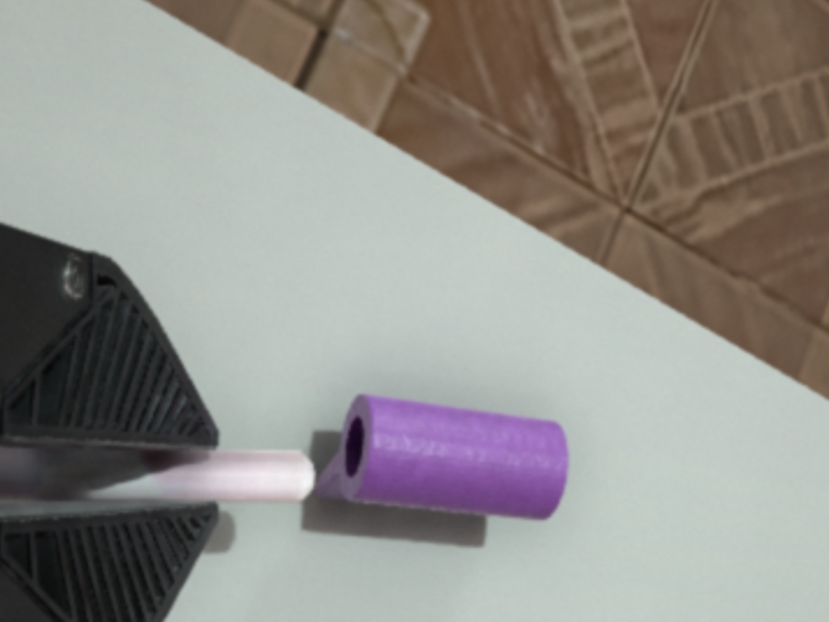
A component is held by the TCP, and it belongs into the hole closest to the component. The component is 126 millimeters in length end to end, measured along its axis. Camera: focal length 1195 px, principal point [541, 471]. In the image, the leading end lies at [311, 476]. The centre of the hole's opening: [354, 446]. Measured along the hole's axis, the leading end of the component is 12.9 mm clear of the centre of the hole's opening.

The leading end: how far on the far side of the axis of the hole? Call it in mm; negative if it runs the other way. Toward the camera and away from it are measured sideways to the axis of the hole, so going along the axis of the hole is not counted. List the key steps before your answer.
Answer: Leading end at [311, 476], hole at [354, 446]
Gap along the axis ≈ 12.9 mm
Pushed straight in, it lands at [381, 484]
Its miss has a component of 31.2 px nearer to the camera
Scale that way ≈ 1.54 px/mm
Offset = 31.2 / 1.54 = 20.3 mm
=> -20.3
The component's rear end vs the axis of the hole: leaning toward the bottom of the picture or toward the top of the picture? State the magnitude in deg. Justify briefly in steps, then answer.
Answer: Leading end at [311, 476]
30 mm back along its center line: [131, 474]
If it were straight, that would be at [132, 457]
The difference has a component of 17.6 px toward the bottom of the picture
At about 6.07 px/mm, that's 17.6 / 6.07 = 2.9 mm
Its rear end leans asin(2.9 / 30) = 6° that way, so its leading end points toward the top of the picture
=> 6 deg down
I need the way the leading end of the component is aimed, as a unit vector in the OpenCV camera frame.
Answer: [0.90, 0.01, 0.43]
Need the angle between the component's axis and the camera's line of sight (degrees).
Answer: 76
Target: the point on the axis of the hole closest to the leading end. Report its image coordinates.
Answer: [289, 438]
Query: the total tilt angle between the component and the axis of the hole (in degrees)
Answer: 6
